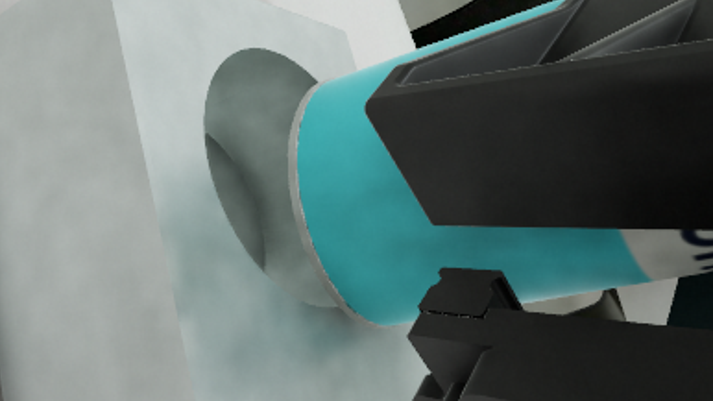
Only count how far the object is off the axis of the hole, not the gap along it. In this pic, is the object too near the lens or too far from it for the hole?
Too far
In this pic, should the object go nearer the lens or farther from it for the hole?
Nearer
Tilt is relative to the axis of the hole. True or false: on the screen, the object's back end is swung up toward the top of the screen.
False
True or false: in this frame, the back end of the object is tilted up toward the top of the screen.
False
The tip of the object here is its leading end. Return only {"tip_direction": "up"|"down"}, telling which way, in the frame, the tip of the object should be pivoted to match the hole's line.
{"tip_direction": "down"}
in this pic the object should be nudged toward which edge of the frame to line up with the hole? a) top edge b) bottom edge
a
